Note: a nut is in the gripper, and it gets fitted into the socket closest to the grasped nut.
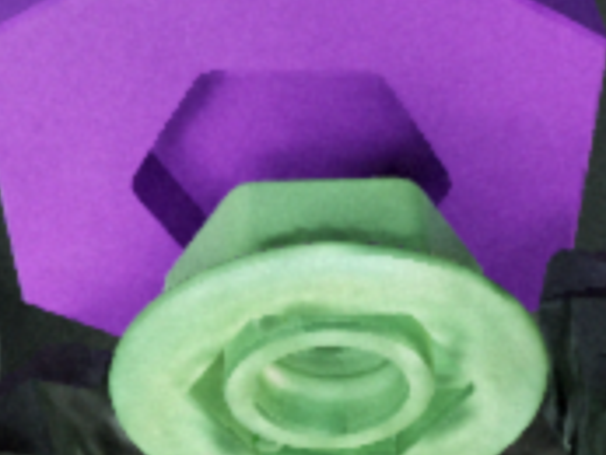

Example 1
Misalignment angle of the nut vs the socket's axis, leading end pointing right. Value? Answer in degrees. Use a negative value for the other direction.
-2
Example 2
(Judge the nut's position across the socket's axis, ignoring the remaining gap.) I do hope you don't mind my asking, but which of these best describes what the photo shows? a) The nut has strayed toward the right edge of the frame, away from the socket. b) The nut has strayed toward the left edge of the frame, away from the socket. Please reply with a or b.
a
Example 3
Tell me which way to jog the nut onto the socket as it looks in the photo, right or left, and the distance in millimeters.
Left, 3.0 millimeters
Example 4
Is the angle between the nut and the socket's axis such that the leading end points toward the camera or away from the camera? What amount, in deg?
Toward, 5°
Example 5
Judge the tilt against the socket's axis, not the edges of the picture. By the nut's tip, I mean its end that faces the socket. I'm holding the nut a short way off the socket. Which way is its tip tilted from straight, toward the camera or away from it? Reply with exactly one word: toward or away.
toward
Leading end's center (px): [324, 271]
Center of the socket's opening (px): [291, 185]
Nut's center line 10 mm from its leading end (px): [328, 368]
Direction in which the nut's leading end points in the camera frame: [-0.04, -0.66, 0.75]
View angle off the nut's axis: 51°
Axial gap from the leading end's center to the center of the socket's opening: 0.0103 m
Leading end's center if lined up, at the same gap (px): [289, 264]
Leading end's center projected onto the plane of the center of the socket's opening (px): [323, 191]
